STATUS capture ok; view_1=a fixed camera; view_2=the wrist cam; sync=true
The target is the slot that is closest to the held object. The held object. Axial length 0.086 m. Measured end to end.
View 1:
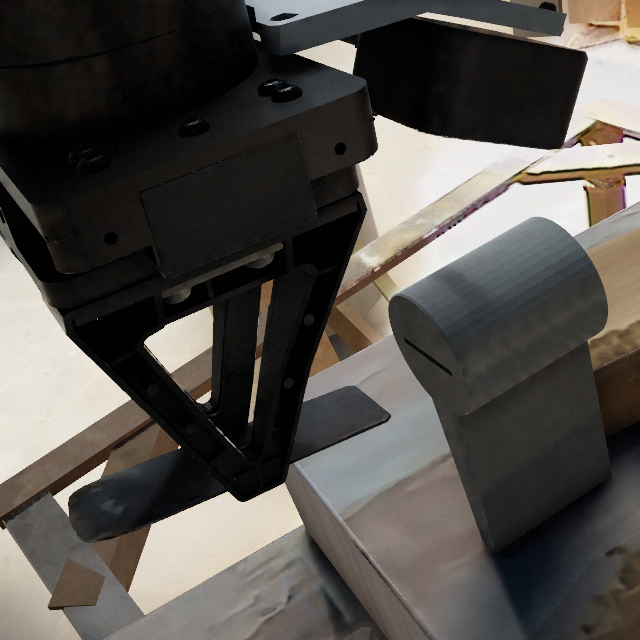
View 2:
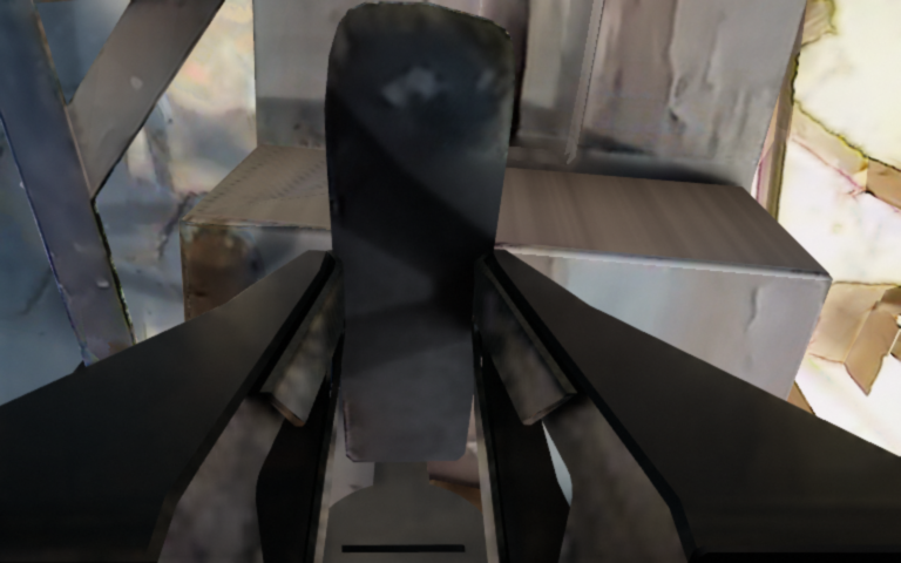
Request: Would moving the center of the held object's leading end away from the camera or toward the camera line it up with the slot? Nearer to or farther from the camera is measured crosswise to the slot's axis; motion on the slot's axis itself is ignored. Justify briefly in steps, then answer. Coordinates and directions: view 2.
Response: View 2: leading end at x=405, y=460, slot at x=403, y=548
View 1: leading end at x=373, y=400, slot at x=427, y=356
Let g be the gap along the axis, d the offset away from view 2's camera, and s the offset to the right in view 2
s ≈ -0.2 mm
In view 2 it looks 15.8 mm out along the axis: 0.68 g + 0.73 d = 15.8
In view 1 it looks 18.9 mm out along the axis: 0.95 g + 0.2 d + 0.25 s = 18.9
Solving: g = 19.1 mm, d = 3.8 mm
Final answer: Toward
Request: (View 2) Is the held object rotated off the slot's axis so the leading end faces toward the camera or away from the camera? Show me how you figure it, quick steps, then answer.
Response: If it were straight, the held object would be seen about 49° from end-on
It's seen about 39° from end-on
Its tail end leans 49 - 39 = 10° toward the camera, so its leading end points away from the camera
Final answer: Away
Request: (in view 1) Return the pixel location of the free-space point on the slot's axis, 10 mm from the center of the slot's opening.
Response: x=397, y=373
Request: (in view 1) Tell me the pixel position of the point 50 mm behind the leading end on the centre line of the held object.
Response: x=204, y=468
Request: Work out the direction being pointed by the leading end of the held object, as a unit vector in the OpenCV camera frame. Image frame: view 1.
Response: [0.88, -0.32, 0.34]
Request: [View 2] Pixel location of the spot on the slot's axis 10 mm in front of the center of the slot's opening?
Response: x=404, y=510
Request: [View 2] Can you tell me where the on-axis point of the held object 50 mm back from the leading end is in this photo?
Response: x=413, y=245
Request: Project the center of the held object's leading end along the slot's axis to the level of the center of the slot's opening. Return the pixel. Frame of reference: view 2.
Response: x=402, y=534
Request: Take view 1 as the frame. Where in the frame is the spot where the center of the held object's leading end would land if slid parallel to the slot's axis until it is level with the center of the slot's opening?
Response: x=430, y=366
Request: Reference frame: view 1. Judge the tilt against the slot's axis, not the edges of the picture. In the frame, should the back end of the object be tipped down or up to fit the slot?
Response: down
